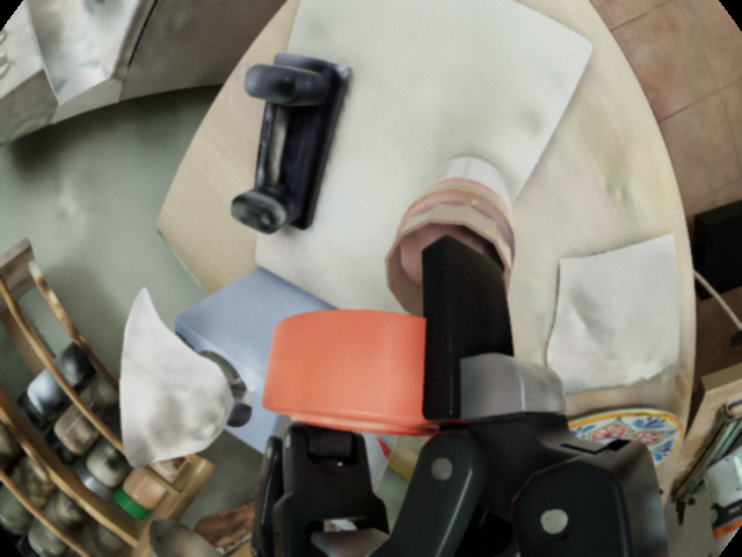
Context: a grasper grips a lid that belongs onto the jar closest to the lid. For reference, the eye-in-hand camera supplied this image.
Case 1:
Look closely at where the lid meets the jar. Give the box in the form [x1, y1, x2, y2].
[220, 40, 590, 410]
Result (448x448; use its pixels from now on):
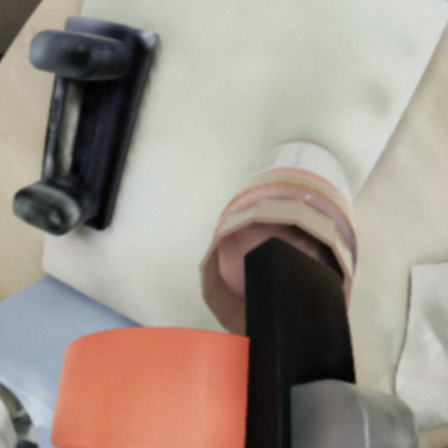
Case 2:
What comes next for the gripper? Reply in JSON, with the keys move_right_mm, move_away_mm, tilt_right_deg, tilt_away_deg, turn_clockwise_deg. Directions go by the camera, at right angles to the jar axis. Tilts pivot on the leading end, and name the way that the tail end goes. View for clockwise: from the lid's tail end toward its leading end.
{"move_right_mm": 11.9, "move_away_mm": 0.0, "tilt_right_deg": -17, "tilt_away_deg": -23, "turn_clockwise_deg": 0}
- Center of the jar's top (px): [273, 290]
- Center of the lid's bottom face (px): [189, 378]
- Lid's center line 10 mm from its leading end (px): [185, 422]
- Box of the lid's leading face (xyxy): [64, 325, 317, 406]
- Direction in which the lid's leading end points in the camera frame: [0.10, -0.86, 0.50]
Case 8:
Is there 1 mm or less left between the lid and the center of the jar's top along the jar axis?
No
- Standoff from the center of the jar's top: 43.7 mm
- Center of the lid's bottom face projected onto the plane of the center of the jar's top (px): [237, 276]
